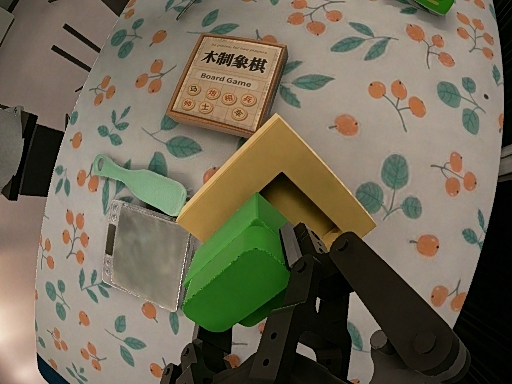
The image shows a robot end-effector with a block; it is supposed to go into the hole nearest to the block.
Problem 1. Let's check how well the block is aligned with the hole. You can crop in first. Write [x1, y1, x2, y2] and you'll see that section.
[130, 74, 440, 384]
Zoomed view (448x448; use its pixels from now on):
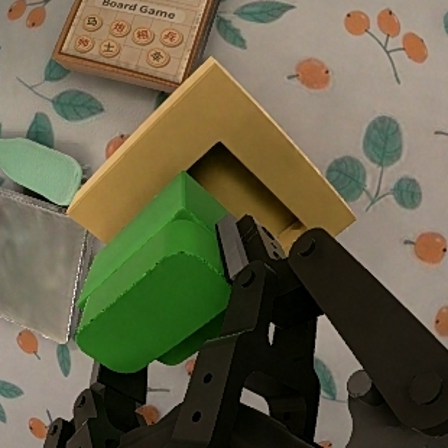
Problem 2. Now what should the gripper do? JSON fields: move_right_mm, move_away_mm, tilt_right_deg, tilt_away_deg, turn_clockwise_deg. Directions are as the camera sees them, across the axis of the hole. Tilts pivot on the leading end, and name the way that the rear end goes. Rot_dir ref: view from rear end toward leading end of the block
{"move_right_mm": 15.5, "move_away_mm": -7.3, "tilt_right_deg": -1, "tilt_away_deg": 7, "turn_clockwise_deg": 1}
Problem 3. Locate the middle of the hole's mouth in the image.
(216, 231)
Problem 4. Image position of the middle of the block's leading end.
(185, 257)
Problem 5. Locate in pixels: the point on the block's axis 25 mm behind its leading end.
(185, 288)
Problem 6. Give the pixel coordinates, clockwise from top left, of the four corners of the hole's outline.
(119, 230), (219, 140), (309, 229), (213, 300)
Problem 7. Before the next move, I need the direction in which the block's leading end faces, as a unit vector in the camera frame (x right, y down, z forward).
[0.00, -0.32, 0.95]
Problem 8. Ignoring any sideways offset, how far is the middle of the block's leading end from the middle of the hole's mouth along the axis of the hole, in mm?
9.5 mm
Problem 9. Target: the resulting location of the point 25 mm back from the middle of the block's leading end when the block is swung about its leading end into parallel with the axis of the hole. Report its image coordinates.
(185, 293)
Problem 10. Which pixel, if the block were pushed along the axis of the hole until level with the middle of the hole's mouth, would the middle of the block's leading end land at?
(185, 245)
